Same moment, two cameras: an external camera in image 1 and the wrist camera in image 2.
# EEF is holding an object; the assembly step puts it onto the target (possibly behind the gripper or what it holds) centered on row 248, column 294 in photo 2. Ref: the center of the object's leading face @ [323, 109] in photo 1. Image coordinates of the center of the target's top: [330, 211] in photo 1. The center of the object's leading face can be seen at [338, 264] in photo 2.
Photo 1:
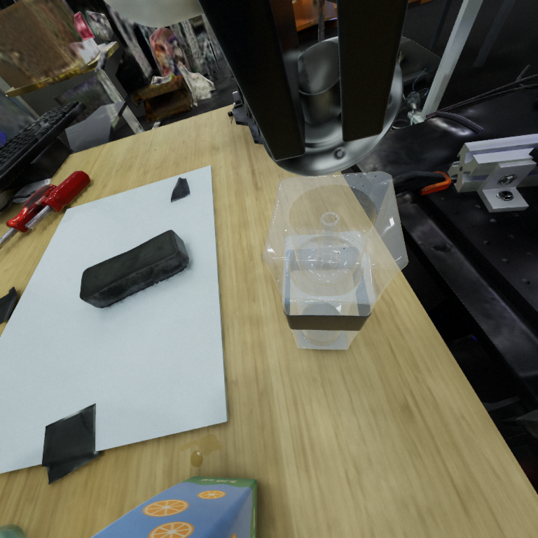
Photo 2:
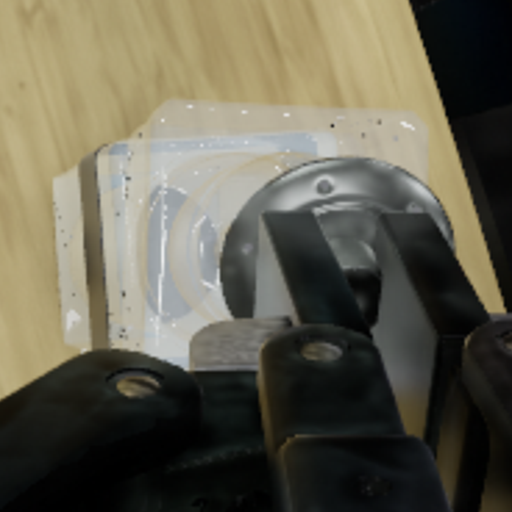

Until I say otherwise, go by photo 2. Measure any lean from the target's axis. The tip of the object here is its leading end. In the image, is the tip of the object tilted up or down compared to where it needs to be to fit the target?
up

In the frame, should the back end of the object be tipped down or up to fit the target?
up

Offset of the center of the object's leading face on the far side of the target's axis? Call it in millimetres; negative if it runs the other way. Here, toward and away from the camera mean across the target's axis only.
-3.7

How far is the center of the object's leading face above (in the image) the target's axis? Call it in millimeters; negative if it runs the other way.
-2.5

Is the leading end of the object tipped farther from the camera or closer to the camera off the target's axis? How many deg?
8 degrees farther

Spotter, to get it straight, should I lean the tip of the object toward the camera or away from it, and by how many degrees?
Toward the camera, 8°
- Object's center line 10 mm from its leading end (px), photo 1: [318, 68]
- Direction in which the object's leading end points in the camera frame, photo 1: [0.35, 0.04, 0.94]
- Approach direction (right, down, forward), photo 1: [0.19, 0.51, 0.84]
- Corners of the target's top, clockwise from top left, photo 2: [154, 97], [431, 110], [426, 391], [145, 392]
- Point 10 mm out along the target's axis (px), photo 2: [312, 247]
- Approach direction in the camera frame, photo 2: [-0.14, 0.17, 0.98]
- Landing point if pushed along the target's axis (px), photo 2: [272, 264]
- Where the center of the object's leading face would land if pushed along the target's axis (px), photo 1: [320, 216]
